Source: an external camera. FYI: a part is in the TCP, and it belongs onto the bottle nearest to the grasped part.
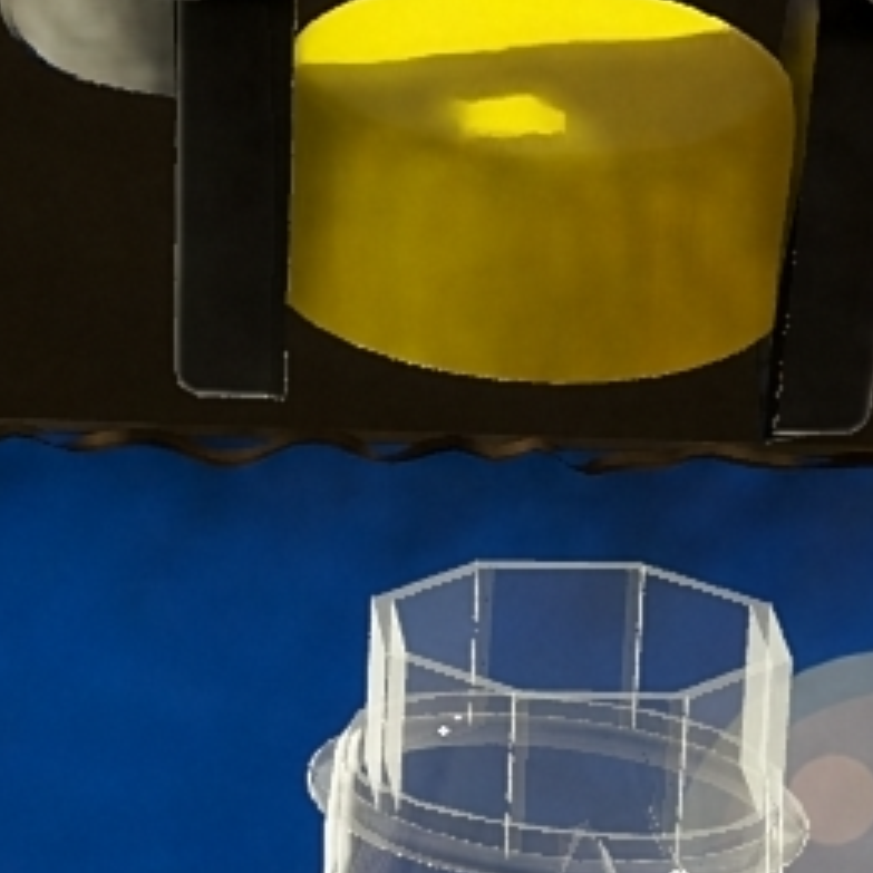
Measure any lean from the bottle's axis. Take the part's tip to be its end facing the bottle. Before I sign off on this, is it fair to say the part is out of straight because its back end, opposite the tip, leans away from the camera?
No
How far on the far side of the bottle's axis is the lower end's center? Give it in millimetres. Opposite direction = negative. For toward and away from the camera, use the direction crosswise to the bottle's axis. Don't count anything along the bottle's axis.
-12.2
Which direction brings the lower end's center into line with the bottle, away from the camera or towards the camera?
Away
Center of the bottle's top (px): (580, 627)
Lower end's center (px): (526, 279)
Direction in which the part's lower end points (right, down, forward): [-0.03, 0.88, 0.48]
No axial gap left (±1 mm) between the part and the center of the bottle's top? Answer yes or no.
No
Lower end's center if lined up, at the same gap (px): (605, 231)
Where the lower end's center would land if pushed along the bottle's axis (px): (502, 682)
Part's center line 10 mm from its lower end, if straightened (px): (535, 136)
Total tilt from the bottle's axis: 7°
